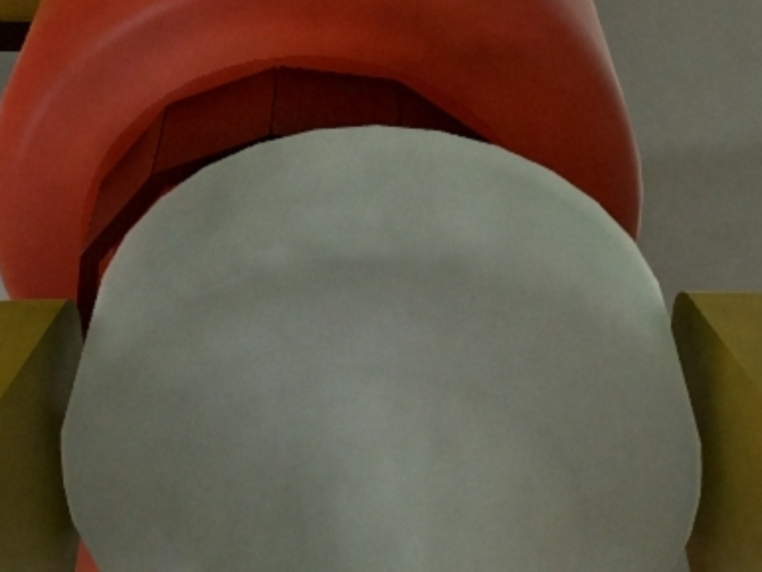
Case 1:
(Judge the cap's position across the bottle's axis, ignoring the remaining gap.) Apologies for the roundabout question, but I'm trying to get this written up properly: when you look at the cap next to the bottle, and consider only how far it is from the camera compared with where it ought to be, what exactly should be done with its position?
Move it farther from the camera
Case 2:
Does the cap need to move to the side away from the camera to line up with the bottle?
Yes
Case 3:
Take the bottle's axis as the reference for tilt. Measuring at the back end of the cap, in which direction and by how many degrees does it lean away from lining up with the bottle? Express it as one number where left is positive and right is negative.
+2°
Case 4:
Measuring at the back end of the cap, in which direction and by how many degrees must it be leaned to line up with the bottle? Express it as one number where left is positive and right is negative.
-2°
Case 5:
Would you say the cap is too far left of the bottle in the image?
No
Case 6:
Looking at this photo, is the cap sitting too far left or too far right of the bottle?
It's sitting too far right.
